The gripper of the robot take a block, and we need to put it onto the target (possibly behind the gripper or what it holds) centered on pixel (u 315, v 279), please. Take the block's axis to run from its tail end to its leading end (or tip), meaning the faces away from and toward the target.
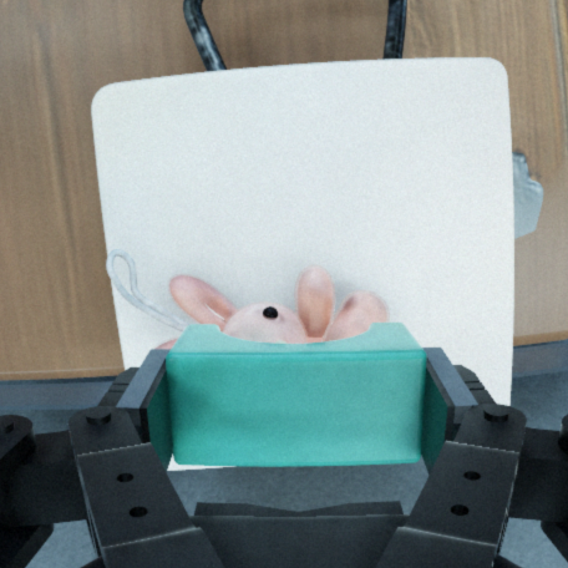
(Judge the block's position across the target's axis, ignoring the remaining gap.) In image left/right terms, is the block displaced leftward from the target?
Yes
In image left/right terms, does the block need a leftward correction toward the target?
No
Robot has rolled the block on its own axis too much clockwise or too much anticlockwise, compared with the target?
clockwise
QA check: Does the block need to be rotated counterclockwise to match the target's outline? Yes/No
Yes
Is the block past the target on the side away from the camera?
Yes
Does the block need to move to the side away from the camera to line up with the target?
No
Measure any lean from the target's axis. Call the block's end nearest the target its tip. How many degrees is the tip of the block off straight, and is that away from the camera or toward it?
3°, away from the camera
